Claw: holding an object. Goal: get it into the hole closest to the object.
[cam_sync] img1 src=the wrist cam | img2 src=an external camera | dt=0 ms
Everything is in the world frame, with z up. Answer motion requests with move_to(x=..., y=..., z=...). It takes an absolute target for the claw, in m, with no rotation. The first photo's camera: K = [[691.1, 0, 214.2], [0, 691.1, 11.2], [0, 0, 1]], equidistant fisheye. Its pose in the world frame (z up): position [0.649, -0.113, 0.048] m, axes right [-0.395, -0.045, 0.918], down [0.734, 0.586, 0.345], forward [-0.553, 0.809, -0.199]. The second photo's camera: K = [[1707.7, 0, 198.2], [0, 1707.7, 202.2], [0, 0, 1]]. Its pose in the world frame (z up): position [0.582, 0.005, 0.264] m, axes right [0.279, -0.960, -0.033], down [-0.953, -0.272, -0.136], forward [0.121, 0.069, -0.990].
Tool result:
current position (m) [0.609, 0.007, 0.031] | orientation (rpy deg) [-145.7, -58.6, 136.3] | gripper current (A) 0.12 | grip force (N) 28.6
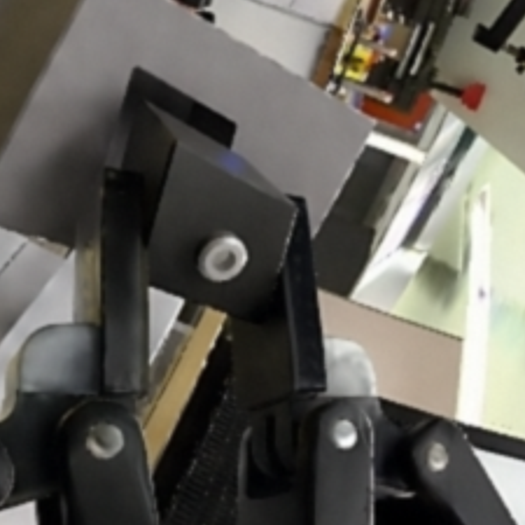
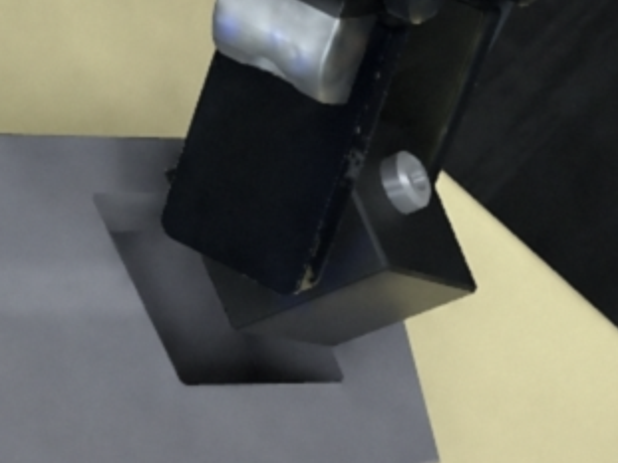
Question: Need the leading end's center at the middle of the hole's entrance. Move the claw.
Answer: move_to(x=0.605, y=0.010, z=0.027)
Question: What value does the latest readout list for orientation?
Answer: [-145.7, -58.6, 136.3]
